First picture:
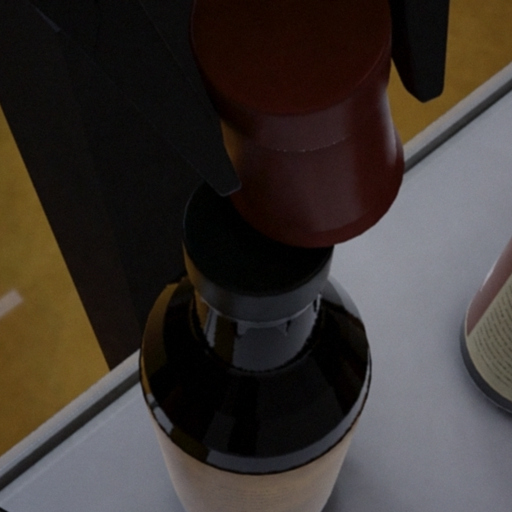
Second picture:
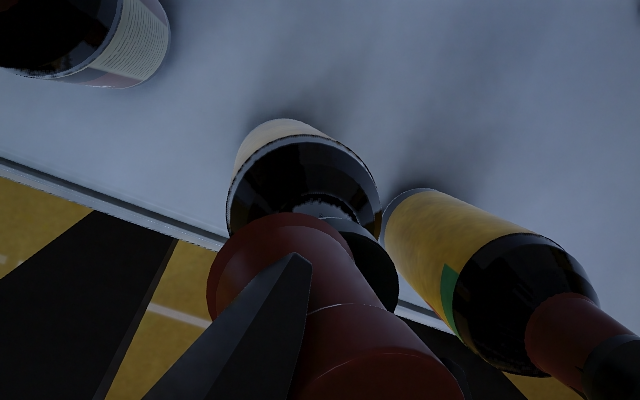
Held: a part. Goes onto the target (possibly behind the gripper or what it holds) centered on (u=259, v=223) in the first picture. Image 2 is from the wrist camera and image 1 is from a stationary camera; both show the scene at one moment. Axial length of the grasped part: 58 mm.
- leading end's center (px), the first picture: x=313, y=162
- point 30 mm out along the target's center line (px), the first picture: x=261, y=154
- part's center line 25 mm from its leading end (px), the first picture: x=304, y=112
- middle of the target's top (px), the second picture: x=339, y=293
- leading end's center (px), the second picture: x=284, y=287
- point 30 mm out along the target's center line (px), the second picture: x=364, y=345
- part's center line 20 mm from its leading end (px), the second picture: x=306, y=325
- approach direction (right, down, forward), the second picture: [-0.14, -0.19, 0.97]
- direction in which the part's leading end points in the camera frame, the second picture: [-0.30, -0.25, 0.92]
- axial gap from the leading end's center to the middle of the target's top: 7.1 mm
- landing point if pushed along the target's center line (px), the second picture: x=282, y=278
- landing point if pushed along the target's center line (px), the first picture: x=311, y=177
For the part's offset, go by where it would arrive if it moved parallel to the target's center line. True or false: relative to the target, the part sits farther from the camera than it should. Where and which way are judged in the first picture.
True
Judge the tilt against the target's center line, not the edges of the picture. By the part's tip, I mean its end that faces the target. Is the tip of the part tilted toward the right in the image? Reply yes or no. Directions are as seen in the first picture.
yes
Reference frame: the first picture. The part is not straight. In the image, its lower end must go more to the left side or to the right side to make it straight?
left
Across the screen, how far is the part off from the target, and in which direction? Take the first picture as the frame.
10.4 mm to the right
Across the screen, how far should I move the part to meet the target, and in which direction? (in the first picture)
10.4 mm to the left
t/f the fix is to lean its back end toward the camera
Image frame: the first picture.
false
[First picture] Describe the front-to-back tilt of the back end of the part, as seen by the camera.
Leaning toward the camera
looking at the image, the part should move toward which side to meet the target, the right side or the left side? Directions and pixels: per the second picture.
the right side
